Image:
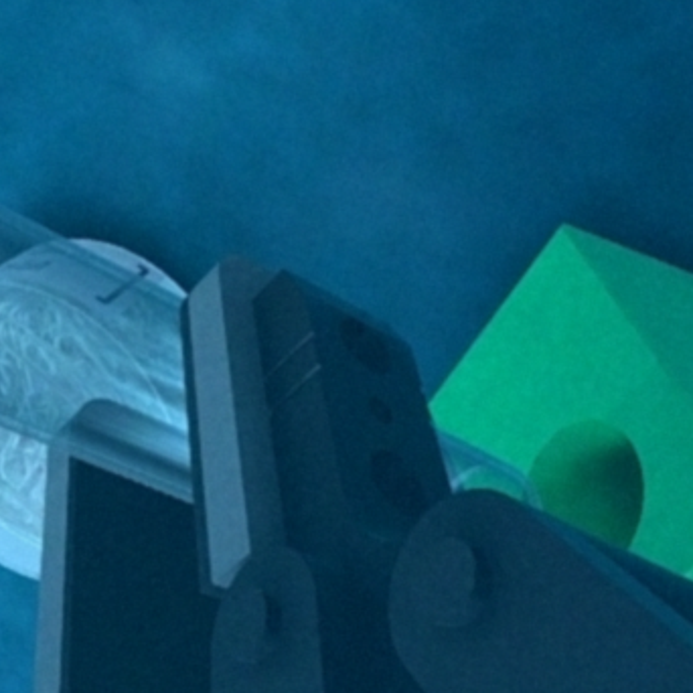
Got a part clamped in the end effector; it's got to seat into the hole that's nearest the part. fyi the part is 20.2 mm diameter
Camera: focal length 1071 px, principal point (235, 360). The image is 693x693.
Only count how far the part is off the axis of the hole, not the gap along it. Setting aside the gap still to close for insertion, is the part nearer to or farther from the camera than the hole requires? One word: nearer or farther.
farther

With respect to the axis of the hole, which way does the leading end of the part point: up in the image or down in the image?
down

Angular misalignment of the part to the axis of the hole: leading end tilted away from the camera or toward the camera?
away

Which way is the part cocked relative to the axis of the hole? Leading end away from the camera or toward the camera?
away

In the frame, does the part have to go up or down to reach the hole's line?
It has to go up in the frame.

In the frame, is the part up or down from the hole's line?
It's down from the line in the frame.
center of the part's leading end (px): (482, 535)
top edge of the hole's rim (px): (595, 419)
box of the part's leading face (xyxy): [425, 463, 544, 612]
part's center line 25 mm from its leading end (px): (340, 471)
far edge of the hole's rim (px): (523, 490)
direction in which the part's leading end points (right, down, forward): [0.79, 0.39, 0.48]
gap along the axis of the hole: 4.5 mm
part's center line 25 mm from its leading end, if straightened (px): (318, 497)
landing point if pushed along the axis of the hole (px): (509, 542)
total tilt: 11 deg
